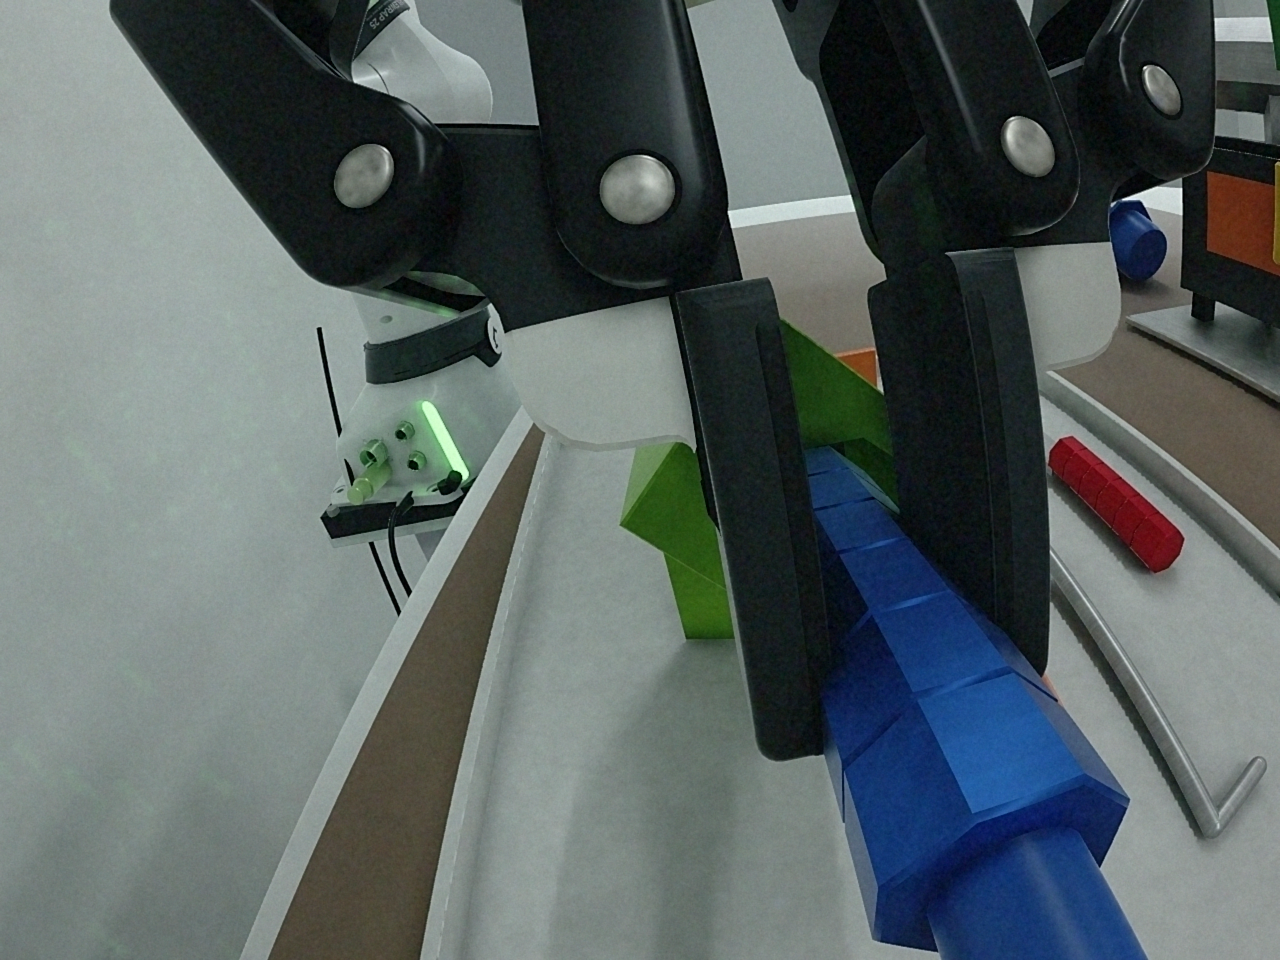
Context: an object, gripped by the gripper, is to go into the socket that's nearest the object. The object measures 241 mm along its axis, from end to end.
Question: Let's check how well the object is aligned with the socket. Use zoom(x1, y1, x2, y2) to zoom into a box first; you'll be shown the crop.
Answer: zoom(610, 380, 990, 760)
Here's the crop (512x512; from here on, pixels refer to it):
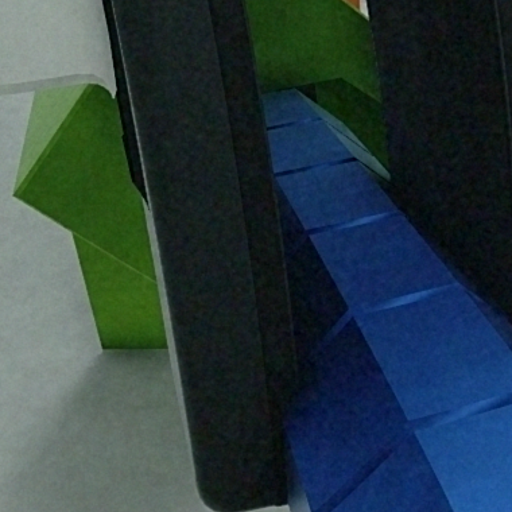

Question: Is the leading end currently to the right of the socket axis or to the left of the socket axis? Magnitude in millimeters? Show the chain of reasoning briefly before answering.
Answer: Leading end at (271, 167), socket at (323, 169)
Gap along the axis ≈ 1.3 mm
Pushed straight in, it lands at (268, 163)
Its miss has a component of 55.9 px to the left
Scale that way ≈ 9.12 px/mm
Offset = 55.9 / 9.12 = 6.1 mm
Final answer: left, 6.1 mm

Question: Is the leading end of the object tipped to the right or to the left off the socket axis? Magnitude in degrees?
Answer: 0°

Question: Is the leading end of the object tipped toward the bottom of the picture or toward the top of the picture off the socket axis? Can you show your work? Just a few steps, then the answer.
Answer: Leading end at (271, 167)
30 mm back along its center line: (359, 323)
If it were straight, that would be at (366, 296)
The difference has a component of 28.5 px toward the bottom of the picture
At about 13.03 px/mm, that's 28.5 / 13.03 = 2.2 mm
Its back end leans asin(2.2 / 30) = 4° that way, so its leading end points toward the top of the picture
Final answer: up

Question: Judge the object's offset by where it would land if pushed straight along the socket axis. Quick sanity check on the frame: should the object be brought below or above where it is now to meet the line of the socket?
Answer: Below

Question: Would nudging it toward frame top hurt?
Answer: Yes

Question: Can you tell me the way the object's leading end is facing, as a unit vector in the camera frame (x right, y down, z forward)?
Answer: [0.04, -0.33, 0.94]
